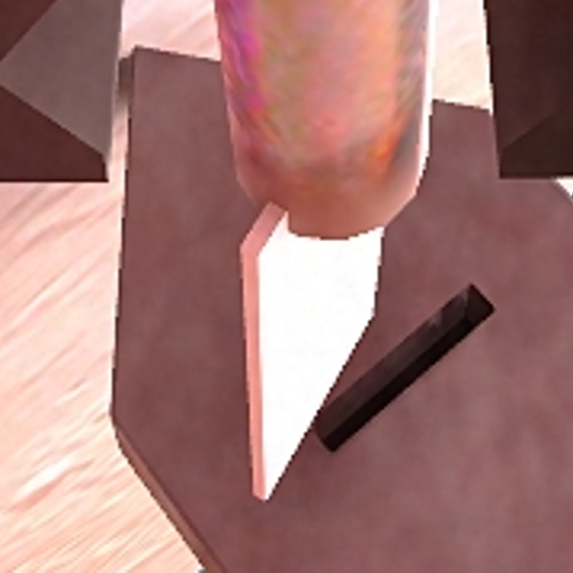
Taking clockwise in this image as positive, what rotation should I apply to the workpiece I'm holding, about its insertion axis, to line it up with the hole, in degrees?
+19°
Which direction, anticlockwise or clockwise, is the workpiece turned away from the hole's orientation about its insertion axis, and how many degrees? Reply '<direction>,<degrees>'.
anticlockwise,19
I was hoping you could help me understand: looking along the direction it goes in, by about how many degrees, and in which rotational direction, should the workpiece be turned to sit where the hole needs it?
19° clockwise
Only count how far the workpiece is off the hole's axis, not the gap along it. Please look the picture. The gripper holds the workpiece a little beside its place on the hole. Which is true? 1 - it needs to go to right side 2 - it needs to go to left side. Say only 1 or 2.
1
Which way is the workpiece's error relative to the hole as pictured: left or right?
Left
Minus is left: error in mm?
-12.7 mm
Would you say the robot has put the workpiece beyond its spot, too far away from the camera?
No
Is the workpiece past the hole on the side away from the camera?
No
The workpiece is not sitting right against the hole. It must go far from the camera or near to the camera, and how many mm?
Far from the camera, by 10.3 mm.
